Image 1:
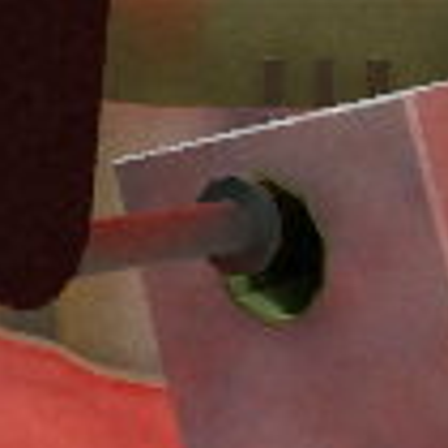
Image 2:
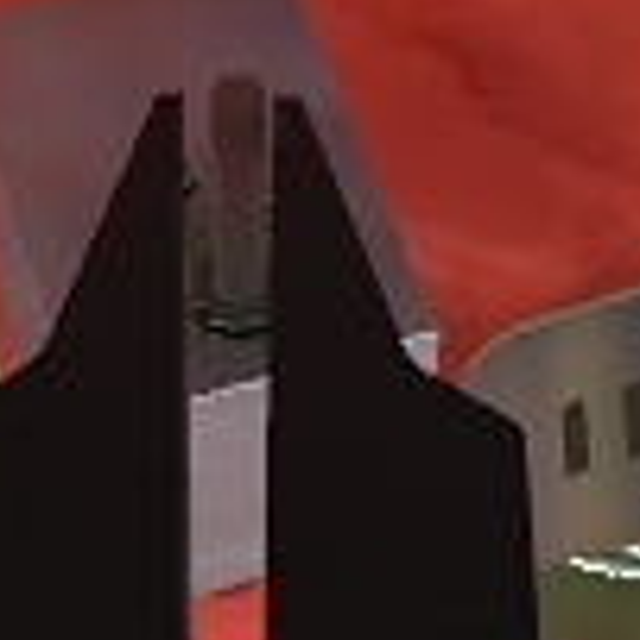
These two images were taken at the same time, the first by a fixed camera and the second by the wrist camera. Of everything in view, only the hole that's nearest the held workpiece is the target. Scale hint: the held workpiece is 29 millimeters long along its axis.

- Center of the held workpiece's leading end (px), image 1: [255, 222]
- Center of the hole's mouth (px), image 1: [269, 250]
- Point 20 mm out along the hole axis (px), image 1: [56, 312]
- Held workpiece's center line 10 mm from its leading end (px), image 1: [153, 238]
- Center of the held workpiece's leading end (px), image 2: [238, 298]
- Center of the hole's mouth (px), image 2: [241, 283]
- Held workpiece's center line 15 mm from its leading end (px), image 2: [237, 200]
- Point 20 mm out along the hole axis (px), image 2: [244, 128]
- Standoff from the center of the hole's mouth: 1.7 mm
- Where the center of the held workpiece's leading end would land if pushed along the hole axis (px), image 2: [237, 310]
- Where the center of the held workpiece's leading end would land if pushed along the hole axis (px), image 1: [272, 217]
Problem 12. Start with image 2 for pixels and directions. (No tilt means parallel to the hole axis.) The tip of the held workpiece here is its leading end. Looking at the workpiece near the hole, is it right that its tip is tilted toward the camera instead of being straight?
No
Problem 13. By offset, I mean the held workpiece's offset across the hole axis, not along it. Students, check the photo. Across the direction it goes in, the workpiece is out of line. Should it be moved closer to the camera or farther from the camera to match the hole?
Farther
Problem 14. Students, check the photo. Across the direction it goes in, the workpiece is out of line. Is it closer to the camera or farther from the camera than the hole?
Closer
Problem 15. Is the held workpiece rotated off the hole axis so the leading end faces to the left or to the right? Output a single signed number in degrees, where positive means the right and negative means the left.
0
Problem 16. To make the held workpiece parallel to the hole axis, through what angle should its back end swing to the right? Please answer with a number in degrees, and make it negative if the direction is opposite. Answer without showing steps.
0
